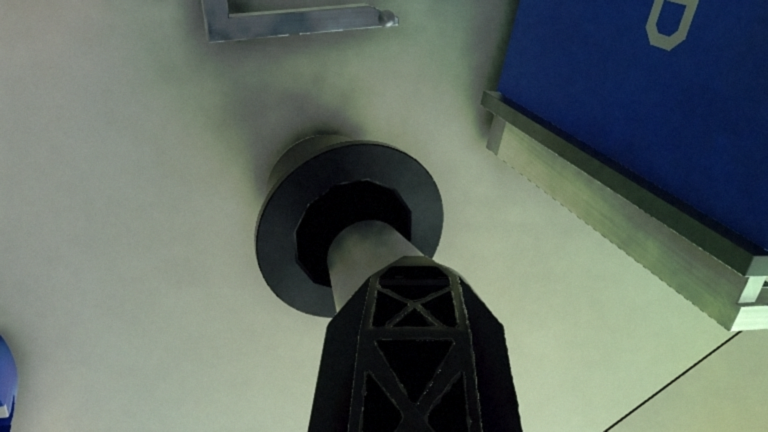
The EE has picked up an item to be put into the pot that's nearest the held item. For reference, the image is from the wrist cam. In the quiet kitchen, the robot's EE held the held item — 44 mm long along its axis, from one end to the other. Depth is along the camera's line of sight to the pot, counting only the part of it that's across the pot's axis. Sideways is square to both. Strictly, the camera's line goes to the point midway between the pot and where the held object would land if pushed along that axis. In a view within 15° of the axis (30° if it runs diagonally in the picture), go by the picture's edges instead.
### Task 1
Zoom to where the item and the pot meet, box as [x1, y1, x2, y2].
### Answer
[250, 150, 470, 370]
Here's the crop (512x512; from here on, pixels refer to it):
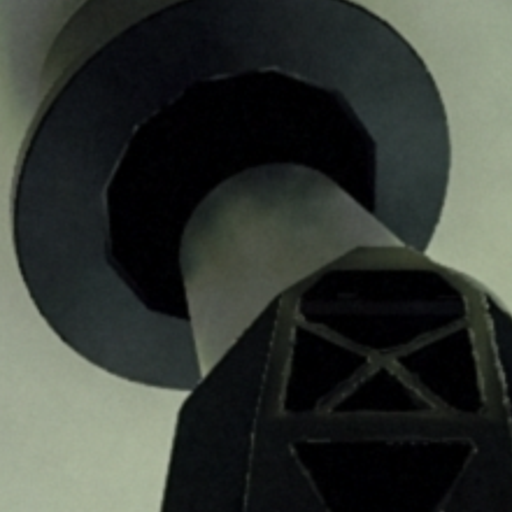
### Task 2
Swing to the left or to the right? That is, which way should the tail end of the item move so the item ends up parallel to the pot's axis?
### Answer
right
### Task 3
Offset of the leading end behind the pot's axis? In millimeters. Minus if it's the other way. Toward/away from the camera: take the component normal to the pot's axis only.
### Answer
5.2
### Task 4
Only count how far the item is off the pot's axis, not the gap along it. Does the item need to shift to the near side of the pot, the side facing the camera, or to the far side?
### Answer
near
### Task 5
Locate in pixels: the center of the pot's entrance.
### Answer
(243, 201)
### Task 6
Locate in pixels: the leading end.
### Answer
(268, 243)
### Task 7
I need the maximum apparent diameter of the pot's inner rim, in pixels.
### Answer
277 px
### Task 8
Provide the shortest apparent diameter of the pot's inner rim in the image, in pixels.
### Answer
230 px
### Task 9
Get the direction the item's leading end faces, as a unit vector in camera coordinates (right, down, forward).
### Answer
[-0.30, -0.44, 0.84]
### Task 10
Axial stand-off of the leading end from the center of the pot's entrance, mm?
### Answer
1.9 mm
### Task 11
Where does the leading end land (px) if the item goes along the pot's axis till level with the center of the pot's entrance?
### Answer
(262, 235)
